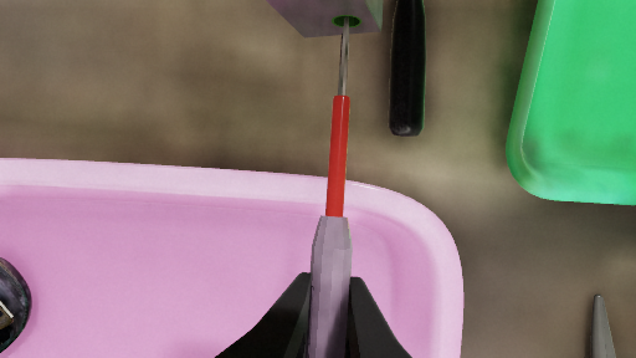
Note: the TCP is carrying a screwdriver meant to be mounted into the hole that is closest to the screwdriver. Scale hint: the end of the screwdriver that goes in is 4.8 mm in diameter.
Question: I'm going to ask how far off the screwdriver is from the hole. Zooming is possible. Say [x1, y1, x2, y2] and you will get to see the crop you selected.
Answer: [280, 0, 440, 160]
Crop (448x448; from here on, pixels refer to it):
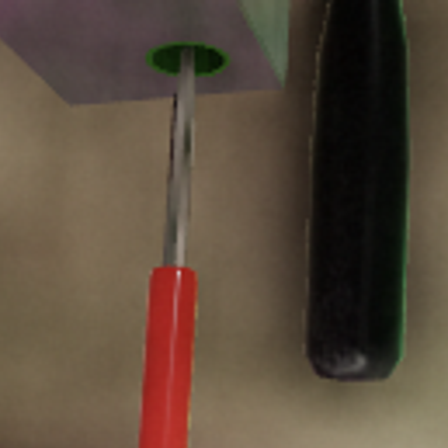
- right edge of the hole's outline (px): (224, 61)
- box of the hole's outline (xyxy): [151, 44, 223, 75]
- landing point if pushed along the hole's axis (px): (188, 48)
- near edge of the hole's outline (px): (188, 44)
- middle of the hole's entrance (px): (187, 60)
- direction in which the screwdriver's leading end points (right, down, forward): [0.07, -1.00, 0.05]
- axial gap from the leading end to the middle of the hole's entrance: 0.0 mm
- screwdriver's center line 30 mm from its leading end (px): (168, 354)
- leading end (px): (188, 48)
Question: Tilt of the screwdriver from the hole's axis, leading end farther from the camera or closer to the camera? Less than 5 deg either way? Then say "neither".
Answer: neither
